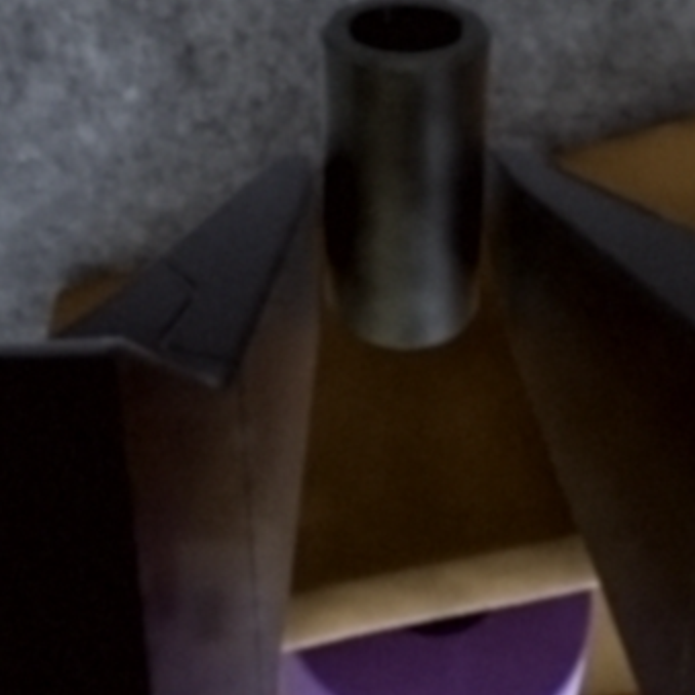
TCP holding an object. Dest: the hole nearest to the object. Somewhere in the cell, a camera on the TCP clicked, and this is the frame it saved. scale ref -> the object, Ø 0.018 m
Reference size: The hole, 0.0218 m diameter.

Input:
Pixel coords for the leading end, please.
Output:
[401, 297]
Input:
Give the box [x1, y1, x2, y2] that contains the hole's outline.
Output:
[356, 491, 501, 635]
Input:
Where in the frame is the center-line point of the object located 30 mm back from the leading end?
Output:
[404, 76]
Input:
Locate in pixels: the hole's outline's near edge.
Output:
[424, 634]
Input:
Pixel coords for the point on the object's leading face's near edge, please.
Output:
[395, 351]
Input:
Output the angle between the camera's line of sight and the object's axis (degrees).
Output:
49°
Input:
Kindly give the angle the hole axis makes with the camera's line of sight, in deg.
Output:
30°
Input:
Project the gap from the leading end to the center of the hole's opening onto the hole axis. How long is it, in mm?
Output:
56.3 mm
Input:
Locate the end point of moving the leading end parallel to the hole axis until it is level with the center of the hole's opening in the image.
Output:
[390, 566]
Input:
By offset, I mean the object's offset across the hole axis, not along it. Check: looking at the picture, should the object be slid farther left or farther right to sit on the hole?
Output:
Farther right
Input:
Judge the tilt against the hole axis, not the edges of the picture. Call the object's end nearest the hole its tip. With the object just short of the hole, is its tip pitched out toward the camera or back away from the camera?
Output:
Out toward the camera
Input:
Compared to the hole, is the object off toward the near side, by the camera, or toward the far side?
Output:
Toward the near side, 2.1 mm.
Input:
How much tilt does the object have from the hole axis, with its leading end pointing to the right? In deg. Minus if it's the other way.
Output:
1
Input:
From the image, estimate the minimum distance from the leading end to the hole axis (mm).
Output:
6.0 mm
